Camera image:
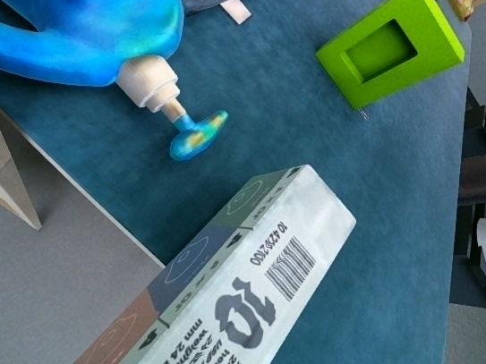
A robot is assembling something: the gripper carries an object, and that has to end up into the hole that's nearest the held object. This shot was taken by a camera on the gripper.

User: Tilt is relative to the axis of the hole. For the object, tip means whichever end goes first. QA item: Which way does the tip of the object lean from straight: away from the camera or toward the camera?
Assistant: The tip leans 7° toward the camera.
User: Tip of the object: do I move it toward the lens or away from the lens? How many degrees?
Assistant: Away from the lens, 7°
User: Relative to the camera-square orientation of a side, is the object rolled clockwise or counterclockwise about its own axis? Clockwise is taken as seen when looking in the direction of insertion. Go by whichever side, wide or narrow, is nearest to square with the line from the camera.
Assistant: Clockwise
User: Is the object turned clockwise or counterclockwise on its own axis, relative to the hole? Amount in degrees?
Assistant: Counterclockwise, 2°
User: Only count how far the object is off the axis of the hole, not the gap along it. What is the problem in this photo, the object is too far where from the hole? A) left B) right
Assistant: B
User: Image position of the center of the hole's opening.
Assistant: (376, 54)
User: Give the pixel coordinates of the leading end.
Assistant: (299, 195)
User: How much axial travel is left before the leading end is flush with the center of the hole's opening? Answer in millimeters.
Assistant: Can't tell exactly from this far: probably 231 to 272 mm. A closer look would settle it.
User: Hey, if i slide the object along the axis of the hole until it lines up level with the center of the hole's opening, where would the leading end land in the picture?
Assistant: (380, 57)
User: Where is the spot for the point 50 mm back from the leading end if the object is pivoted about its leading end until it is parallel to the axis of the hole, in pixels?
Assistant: (265, 252)
